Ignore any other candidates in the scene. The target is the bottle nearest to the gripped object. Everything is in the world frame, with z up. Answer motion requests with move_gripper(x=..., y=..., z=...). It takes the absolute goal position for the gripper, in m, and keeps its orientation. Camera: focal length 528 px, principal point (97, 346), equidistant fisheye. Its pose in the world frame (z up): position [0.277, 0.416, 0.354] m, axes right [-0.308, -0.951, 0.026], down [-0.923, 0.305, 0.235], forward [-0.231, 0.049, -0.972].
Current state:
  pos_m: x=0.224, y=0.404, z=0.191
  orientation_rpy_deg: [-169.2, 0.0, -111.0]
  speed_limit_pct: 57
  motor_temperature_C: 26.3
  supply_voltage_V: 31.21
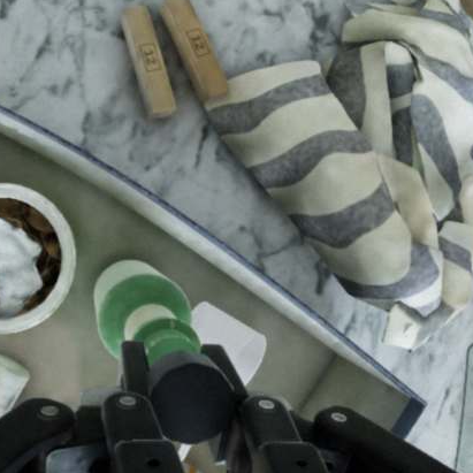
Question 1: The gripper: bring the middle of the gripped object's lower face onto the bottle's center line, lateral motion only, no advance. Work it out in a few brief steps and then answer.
Now at x=0.224, y=0.404, z=0.191
Move by x=-0.005, y=-0.002, z=0.000
x: 0.224 - 0.005 = 0.219
y: 0.404 - 0.002 = 0.402
z: 0.191 + 0.000 = 0.191
Answer: move_gripper(x=0.219, y=0.402, z=0.191)
